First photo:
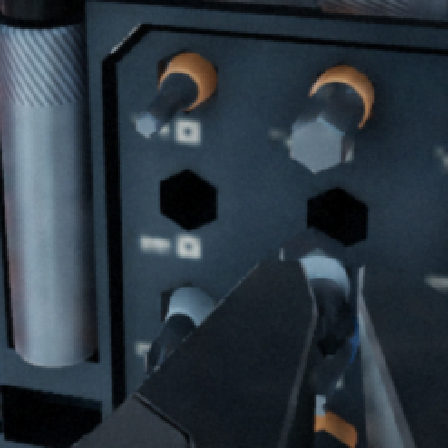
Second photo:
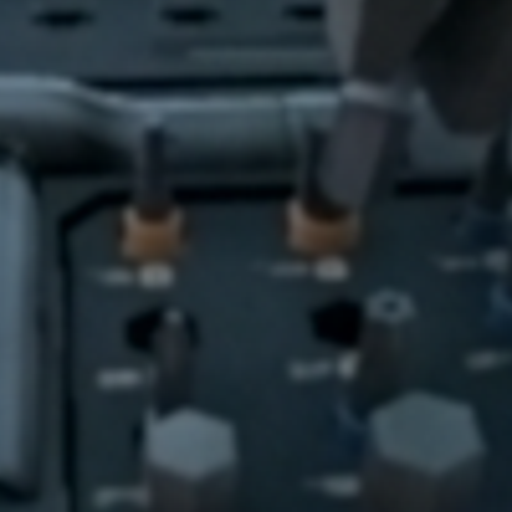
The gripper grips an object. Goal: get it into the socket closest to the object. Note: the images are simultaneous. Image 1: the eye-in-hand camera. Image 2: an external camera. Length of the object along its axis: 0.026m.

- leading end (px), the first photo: [311, 259]
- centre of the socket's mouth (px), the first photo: [337, 219]
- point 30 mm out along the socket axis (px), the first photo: [278, 361]
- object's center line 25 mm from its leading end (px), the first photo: [329, 341]
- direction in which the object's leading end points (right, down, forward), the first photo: [0.01, -0.11, 0.99]
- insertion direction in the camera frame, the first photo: [0.27, -0.32, 0.91]
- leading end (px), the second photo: [351, 196]
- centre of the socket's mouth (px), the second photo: [346, 323]
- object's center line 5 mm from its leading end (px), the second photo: [366, 146]
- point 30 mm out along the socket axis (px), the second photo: [372, 52]
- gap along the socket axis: 14 mm
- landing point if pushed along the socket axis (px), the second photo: [340, 311]
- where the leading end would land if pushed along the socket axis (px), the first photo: [335, 203]
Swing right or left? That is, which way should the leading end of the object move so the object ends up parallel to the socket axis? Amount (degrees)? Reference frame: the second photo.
right, 11.0°
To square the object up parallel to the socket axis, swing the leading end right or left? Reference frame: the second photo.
right
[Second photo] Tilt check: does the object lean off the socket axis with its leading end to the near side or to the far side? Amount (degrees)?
near side, 16.2°
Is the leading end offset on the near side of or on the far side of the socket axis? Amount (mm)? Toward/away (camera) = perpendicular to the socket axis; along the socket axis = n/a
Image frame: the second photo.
far side, 2 mm
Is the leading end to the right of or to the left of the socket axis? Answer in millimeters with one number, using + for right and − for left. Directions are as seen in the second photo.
-1
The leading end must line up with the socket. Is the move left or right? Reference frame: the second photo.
right
